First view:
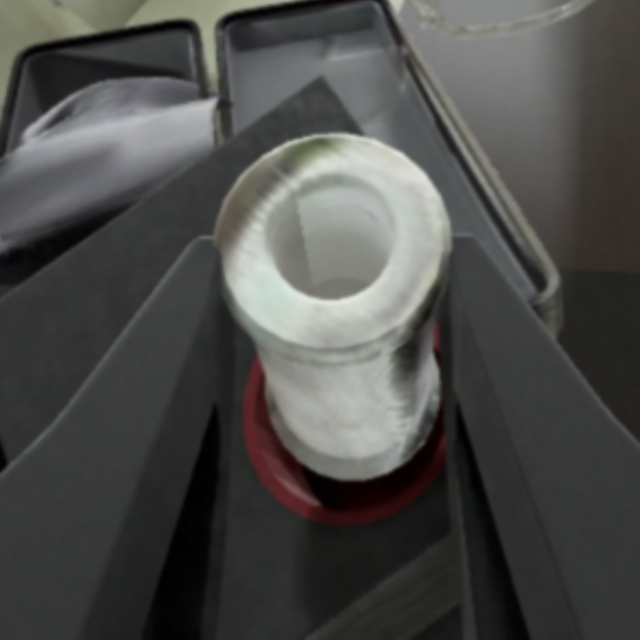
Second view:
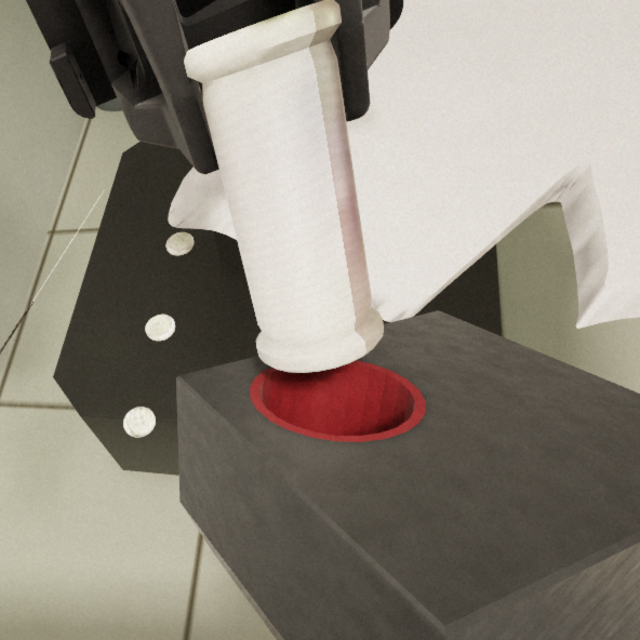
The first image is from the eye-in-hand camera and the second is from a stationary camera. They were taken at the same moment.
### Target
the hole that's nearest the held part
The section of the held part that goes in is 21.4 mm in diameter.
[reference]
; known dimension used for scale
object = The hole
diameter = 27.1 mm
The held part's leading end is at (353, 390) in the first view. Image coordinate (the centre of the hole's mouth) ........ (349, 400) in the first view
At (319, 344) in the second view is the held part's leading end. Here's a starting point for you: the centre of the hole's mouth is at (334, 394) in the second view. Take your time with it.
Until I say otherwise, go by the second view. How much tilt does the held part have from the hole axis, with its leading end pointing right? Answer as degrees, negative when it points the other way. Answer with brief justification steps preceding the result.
Leading end at (319, 344)
30 mm back along its center line: (287, 170)
If it were straight, that would be at (339, 162)
The difference has a component of 51.2 px left
At about 6.76 px/mm, that's 51.2 / 6.76 = 7.6 mm
Its back end leans asin(7.6 / 30) = 15° that way, so its leading end points right
Answer: 15
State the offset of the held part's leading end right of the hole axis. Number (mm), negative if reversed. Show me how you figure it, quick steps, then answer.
Leading end at (319, 344), hole at (334, 394)
Gap along the axis ≈ 9.2 mm
Pushed straight in, it lands at (314, 390)
Its miss has a component of 20.6 px left
Scale that way ≈ 5.64 px/mm
Offset = 20.6 / 5.64 = 3.7 mm
Answer: -3.7
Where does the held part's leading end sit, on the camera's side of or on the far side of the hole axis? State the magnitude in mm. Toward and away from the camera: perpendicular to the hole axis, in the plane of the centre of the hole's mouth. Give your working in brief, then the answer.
The second view: leading end at (319, 344), hole at (334, 394)
The first view: leading end at (353, 390), hole at (349, 400)
Let g be the gap along the axis, d the offset away from the second view's camera, and s the offset to the right in the second view
s ≈ -3.7 mm
In the second view it looks 8.4 mm out along the axis: 0.87 g + 0.49 d + 0.01 s = 8.4
In the first view it looks -1.2 mm across the axis (down is positive): 0.85 d + 0.52 s = -1.2
Solving: g = 9.2 mm, d = 0.9 mm
Answer: far side, 0.9 mm
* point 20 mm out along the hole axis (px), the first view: (298, 355)
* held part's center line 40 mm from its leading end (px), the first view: (332, 277)
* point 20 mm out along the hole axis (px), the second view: (348, 288)
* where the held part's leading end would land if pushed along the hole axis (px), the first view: (374, 409)
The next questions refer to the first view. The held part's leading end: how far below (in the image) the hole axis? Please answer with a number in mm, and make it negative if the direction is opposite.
1.5
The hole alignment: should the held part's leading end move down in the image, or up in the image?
up
